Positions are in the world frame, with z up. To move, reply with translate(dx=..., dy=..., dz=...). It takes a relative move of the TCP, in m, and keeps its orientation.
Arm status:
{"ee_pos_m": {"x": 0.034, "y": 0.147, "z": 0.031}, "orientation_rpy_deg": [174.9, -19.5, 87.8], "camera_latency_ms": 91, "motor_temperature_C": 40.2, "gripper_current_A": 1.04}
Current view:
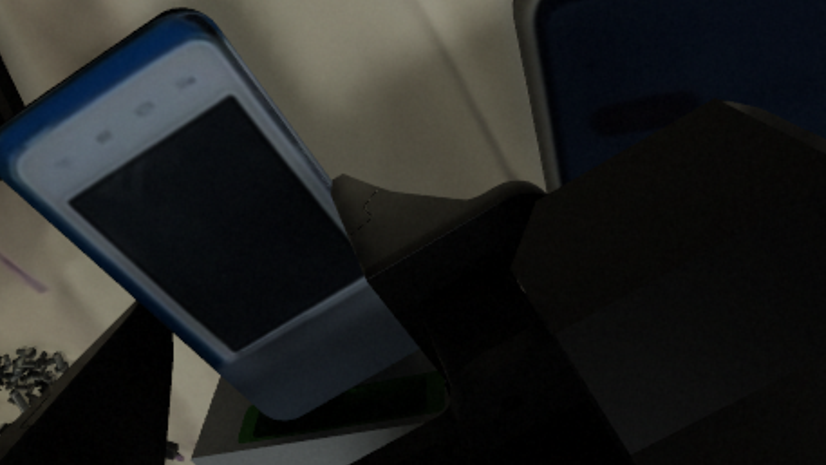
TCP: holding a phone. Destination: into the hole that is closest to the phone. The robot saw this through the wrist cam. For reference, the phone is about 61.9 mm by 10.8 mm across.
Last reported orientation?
[174.9, -19.5, 87.8]
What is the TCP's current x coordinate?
0.034
